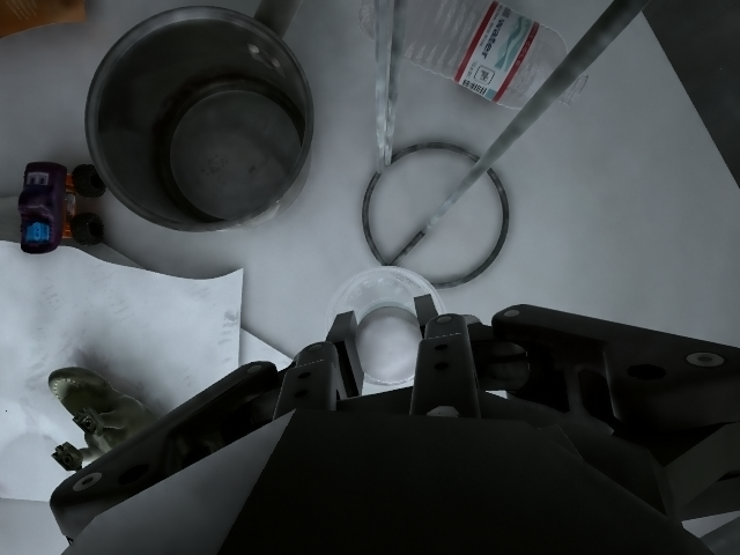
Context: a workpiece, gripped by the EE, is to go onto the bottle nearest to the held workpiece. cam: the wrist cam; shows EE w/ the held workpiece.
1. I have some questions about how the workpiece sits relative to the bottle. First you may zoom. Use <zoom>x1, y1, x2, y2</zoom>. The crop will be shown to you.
<zoom>310, 270, 440, 400</zoom>
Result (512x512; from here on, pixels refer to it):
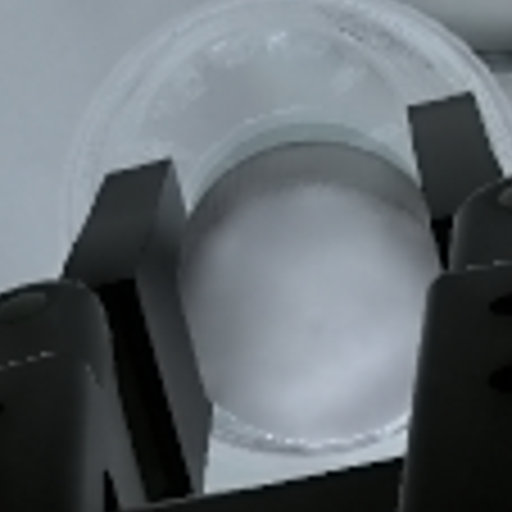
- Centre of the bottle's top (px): [312, 255]
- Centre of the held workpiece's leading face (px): [314, 270]
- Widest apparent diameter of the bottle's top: 269 px
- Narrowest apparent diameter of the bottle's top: 259 px
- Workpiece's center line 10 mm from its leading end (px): [316, 315]
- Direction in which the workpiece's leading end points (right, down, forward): [0.03, -0.27, 0.96]
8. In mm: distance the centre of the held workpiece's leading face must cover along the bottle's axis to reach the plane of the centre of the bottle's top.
Can't tell exactly from nearly end-on: about 0 to 13 mm. A look from the side would help.
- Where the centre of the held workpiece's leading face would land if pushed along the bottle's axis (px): [309, 259]
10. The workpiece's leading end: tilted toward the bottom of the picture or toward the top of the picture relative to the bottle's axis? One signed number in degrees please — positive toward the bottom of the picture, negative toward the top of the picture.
-17
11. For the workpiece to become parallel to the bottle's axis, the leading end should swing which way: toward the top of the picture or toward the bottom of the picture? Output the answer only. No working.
Down
